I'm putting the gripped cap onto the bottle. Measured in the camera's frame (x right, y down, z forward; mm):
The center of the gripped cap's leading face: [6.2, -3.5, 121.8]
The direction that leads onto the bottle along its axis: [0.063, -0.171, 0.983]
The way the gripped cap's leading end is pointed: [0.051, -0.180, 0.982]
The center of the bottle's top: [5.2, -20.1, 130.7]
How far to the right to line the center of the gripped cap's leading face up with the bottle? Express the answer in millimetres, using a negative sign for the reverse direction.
-1.7

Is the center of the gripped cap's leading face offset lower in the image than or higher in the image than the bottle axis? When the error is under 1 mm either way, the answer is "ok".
lower

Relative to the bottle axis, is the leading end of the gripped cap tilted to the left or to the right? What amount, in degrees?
left, 1°

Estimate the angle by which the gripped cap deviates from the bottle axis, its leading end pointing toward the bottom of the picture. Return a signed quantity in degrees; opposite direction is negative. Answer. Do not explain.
-1
